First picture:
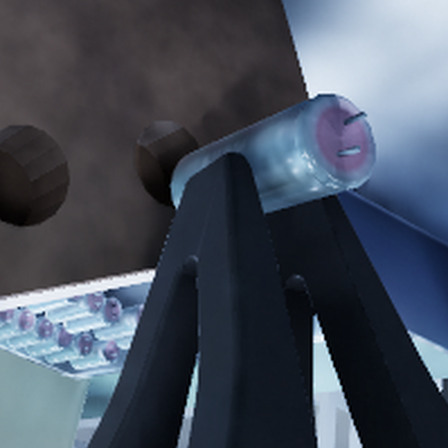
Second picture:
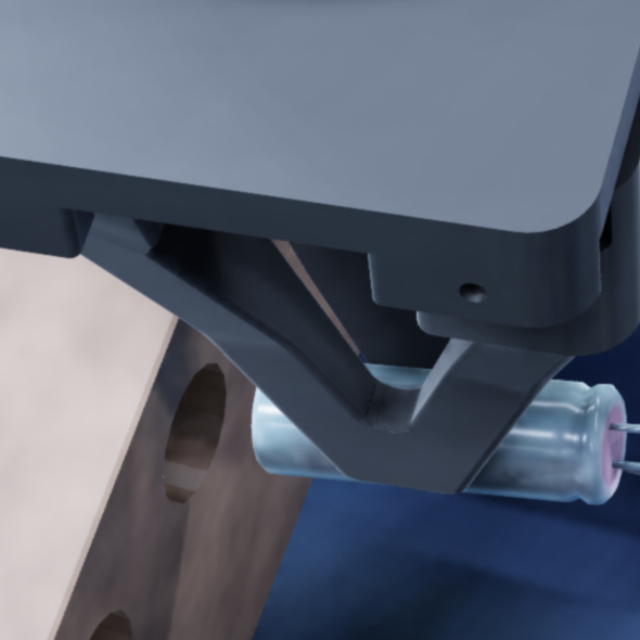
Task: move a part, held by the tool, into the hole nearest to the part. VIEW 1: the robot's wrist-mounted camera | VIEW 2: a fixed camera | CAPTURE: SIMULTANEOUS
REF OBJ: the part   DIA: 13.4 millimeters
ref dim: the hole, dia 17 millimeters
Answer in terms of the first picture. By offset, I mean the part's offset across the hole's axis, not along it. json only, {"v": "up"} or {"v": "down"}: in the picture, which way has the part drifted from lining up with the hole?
{"v": "down"}
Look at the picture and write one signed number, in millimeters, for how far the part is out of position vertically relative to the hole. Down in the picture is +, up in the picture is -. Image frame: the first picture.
+6.8 mm
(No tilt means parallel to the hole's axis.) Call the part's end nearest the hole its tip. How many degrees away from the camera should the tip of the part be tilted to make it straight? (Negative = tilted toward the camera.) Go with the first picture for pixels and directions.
-10°
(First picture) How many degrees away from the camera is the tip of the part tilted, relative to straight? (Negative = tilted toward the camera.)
10°
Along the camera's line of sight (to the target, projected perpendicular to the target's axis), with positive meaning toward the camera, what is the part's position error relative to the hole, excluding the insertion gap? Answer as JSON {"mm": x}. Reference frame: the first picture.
{"mm": 4.4}
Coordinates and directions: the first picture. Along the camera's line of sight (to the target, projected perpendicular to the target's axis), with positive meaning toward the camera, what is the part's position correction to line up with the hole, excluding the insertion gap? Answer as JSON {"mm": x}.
{"mm": -4.4}
